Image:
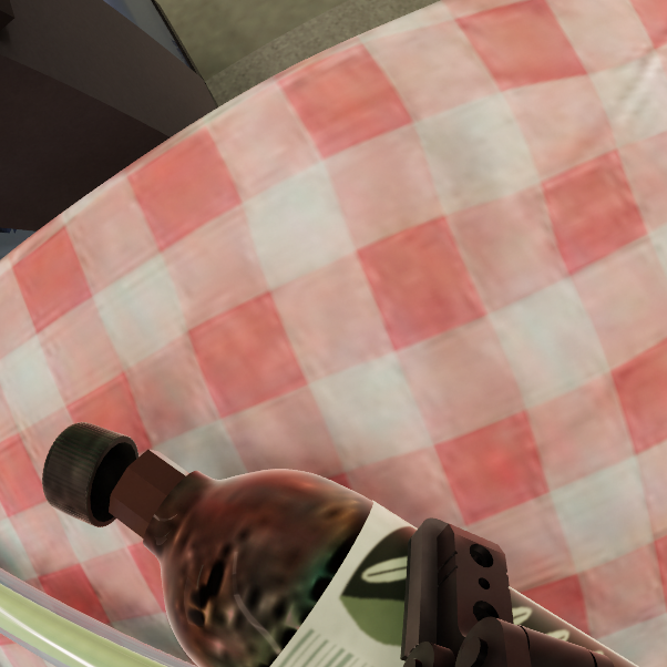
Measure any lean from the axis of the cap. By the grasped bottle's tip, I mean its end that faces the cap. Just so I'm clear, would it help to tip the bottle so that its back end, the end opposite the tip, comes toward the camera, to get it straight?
Yes
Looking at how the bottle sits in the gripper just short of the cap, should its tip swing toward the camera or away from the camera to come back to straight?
Its tip should swing 6° away from the camera.
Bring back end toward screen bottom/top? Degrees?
Toward screen top, 16°
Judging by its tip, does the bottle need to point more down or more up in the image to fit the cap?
down
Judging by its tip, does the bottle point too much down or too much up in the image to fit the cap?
up
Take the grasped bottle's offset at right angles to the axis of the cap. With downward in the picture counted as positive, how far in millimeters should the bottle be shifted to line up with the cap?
+2.4 mm
